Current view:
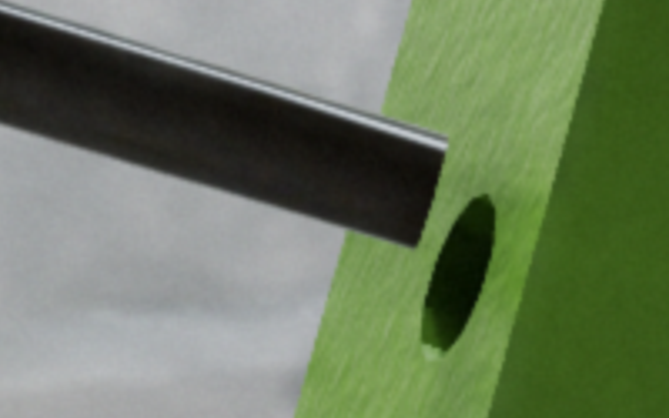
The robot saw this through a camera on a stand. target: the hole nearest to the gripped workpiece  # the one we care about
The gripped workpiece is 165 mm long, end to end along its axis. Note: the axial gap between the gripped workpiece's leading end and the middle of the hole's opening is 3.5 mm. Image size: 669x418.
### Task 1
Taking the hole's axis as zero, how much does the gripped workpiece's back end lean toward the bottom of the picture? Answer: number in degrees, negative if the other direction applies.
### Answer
3
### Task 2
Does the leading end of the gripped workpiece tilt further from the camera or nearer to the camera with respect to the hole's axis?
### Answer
Nearer
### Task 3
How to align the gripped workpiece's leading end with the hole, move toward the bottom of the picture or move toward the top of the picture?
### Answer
Down
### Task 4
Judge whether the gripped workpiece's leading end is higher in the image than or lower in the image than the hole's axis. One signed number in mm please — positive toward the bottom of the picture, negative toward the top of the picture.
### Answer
-4.1
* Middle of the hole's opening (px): (457,277)
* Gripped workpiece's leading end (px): (431,193)
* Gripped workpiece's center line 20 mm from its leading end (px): (90,89)
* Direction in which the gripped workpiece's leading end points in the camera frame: [0.95, 0.27, 0.18]
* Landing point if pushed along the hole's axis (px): (486,213)
